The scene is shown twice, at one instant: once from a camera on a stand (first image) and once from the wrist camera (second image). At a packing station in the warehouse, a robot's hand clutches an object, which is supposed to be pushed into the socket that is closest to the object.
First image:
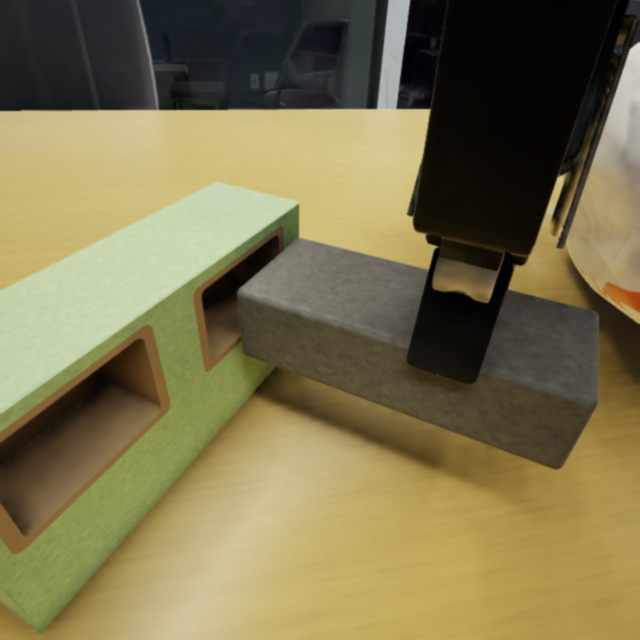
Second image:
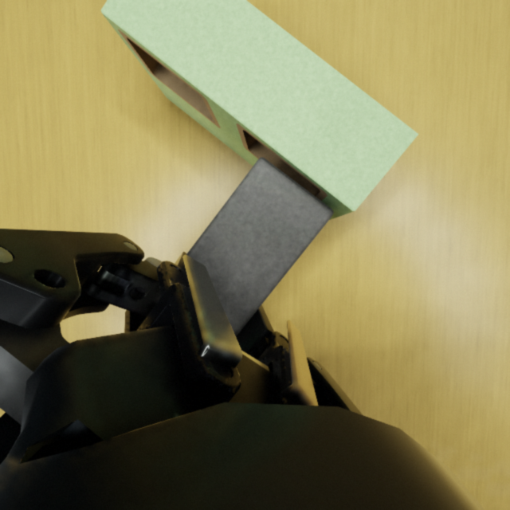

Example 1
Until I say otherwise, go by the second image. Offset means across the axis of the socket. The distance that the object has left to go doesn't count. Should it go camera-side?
Yes.
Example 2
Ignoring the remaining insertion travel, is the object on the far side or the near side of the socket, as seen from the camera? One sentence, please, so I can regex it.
It is on the far side.
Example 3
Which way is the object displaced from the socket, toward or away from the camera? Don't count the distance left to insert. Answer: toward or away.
away
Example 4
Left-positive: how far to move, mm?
13.9 mm
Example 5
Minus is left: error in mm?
13.9 mm
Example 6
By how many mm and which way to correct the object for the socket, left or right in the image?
13.9 mm left
